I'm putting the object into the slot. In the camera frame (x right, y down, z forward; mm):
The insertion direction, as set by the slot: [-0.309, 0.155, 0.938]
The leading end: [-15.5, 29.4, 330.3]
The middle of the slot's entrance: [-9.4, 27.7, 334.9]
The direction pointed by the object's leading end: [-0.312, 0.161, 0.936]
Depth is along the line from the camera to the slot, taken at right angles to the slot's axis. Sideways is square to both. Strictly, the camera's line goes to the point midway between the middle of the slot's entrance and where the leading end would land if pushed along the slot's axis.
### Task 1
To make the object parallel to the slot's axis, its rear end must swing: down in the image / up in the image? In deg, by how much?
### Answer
0.3 deg down
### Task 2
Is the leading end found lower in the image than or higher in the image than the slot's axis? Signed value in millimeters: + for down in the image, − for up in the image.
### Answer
0.3
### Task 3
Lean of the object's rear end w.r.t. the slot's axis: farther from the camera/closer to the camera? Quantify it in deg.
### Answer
0.3 deg farther
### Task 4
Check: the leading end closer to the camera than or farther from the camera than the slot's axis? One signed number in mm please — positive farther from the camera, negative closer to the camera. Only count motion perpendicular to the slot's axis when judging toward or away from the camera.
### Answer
-7.5
